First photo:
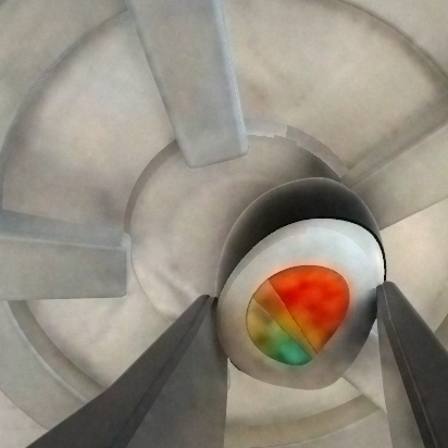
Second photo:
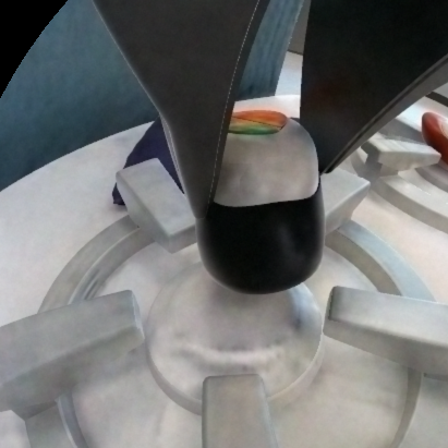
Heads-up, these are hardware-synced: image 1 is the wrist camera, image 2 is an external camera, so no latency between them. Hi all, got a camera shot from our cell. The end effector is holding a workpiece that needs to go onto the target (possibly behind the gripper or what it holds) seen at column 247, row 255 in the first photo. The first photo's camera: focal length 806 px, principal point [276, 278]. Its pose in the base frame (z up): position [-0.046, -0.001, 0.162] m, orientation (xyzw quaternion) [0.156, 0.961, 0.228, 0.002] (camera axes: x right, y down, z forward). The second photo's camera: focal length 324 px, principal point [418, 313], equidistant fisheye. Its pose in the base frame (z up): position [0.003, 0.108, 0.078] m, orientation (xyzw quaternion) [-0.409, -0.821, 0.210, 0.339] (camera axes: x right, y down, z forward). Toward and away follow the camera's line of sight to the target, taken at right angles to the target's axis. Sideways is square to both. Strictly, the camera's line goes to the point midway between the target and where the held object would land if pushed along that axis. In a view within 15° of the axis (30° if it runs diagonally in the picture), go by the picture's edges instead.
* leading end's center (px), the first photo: [298, 262]
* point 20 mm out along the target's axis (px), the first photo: [251, 301]
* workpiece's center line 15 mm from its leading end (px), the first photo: [303, 293]
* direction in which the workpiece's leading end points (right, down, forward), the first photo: [-0.03, -0.36, 0.93]
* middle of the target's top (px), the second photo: [232, 307]
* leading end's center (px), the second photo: [259, 246]
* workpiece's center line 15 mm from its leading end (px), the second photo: [261, 189]
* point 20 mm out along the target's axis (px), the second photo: [230, 243]
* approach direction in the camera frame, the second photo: [-0.38, 0.62, 0.68]
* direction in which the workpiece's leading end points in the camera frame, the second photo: [-0.30, 0.67, 0.68]
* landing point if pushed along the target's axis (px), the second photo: [257, 284]
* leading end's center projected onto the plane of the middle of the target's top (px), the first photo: [292, 235]
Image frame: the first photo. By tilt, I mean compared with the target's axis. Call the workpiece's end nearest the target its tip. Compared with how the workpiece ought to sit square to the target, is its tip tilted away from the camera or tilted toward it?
Away from the camera
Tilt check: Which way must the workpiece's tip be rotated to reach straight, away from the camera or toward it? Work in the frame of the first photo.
The tip must be rotated 5° toward the camera.
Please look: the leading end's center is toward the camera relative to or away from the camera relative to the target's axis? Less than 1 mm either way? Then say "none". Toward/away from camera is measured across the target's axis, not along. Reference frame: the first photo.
toward
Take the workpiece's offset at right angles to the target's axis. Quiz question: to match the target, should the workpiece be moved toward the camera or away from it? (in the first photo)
Away from it
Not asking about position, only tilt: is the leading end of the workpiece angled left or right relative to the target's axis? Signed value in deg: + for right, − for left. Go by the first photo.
1
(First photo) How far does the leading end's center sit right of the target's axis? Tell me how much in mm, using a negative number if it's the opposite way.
9.5
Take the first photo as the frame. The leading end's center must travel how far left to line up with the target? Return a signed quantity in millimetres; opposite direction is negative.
9.5
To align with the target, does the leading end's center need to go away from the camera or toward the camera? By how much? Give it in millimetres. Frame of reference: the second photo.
7.3 mm toward
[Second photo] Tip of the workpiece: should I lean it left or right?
Left.
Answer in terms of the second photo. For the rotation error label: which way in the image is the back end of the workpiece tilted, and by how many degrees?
Left, 4°
